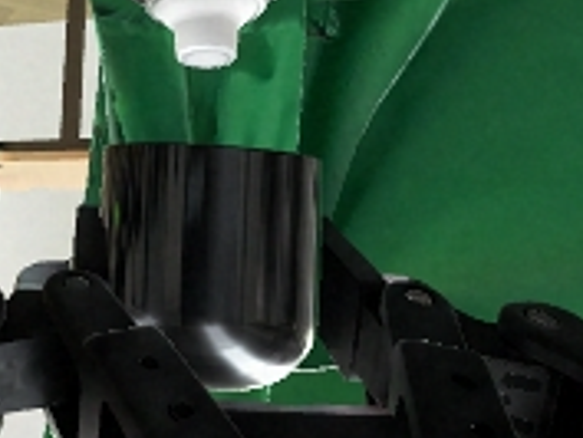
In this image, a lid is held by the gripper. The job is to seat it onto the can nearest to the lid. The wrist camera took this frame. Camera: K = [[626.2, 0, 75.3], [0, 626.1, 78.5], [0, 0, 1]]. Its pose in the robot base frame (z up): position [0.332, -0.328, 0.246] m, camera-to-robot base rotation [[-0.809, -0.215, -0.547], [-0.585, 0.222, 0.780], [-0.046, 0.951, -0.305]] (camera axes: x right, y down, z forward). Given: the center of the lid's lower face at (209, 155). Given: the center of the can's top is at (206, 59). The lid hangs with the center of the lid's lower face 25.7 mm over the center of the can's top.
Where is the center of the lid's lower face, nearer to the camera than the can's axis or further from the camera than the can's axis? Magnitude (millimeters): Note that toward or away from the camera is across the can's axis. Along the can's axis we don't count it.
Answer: Hard to tell from this view: probably between 4.0 mm nearer and 8.0 mm further. A closer look or another angle would help.
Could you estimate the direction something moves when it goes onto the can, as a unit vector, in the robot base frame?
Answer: [0.00, 0.00, -1.00]
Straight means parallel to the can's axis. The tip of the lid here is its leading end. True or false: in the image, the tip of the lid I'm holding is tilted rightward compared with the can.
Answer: True
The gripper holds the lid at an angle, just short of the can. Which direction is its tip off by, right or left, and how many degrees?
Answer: Right, 3 degrees
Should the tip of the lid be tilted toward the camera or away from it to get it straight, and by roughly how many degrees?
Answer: Away from the camera, 6°
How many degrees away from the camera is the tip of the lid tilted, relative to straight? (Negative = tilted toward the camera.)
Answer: -6°
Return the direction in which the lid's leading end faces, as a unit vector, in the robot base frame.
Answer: [0.04, -0.12, -0.99]
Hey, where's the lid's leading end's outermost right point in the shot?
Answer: (321, 162)
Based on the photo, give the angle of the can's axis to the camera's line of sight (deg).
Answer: 70
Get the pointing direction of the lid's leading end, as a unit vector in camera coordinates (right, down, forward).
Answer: [0.08, -0.98, 0.19]
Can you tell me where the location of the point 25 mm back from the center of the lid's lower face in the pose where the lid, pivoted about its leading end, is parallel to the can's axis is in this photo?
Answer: (211, 257)
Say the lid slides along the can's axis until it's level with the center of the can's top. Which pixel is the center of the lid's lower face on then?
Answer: (207, 59)
